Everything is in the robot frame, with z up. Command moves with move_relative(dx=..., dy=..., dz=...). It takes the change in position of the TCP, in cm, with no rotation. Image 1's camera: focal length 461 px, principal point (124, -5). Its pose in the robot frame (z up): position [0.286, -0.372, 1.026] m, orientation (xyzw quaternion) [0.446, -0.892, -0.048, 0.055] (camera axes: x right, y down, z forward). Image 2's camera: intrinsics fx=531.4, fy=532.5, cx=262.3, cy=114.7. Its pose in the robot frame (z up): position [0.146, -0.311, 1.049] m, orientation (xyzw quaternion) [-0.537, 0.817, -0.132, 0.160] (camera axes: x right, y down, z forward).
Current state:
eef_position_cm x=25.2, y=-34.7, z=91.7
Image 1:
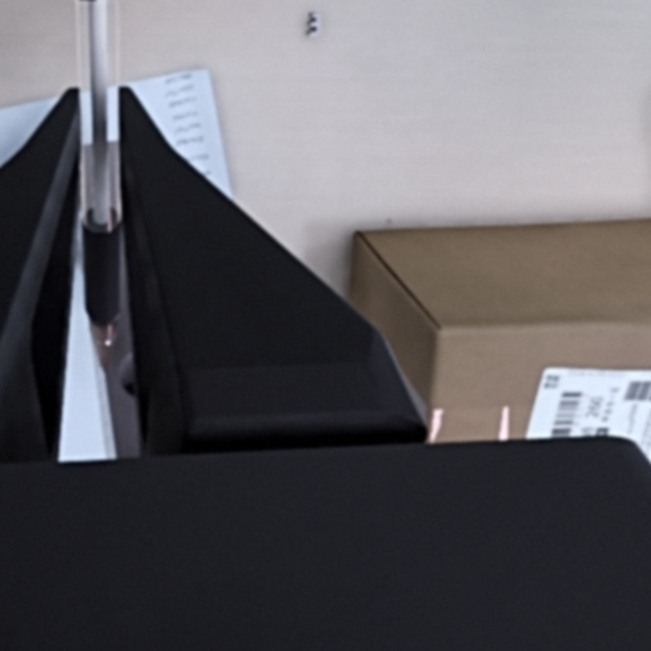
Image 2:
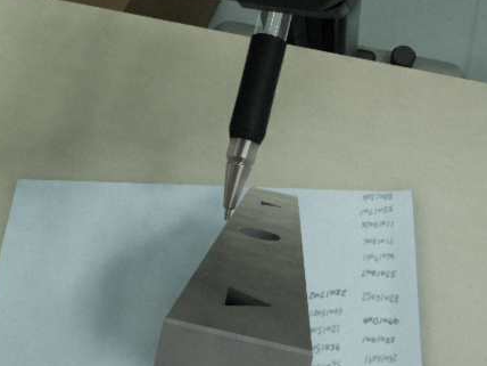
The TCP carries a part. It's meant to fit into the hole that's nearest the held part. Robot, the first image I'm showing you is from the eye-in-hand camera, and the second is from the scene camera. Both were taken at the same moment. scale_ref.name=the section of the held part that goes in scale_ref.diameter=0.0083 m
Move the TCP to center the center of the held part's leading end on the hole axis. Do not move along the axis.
move_relative(dx=-0.6, dy=-0.8, dz=0.0)
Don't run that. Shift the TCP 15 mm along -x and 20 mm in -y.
move_relative(dx=-1.5, dy=-2.0, dz=0.0)
